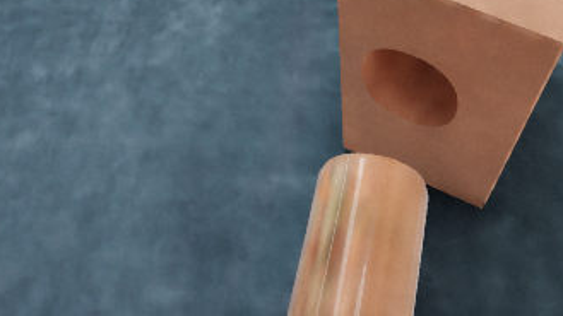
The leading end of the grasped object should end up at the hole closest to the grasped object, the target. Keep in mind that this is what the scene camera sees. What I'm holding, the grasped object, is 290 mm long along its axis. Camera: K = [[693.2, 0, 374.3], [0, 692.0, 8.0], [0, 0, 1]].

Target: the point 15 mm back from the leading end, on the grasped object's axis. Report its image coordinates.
[360, 261]
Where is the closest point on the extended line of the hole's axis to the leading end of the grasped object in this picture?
[362, 186]
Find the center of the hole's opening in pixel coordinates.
[408, 90]
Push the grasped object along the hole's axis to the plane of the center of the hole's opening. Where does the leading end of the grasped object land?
[420, 83]
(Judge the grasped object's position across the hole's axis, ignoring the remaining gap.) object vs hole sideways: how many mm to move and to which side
2 mm, left
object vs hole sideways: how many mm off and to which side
2 mm, right
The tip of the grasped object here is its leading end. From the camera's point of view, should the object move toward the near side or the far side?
Toward the far side.
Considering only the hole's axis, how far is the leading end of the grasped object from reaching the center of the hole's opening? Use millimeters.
24 mm
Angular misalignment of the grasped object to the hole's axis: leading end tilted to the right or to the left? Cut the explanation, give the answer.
Left
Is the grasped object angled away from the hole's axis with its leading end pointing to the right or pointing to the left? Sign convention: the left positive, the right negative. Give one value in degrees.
13.9
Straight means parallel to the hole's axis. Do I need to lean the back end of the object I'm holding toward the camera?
No.
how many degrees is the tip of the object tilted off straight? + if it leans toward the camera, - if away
-6.3°
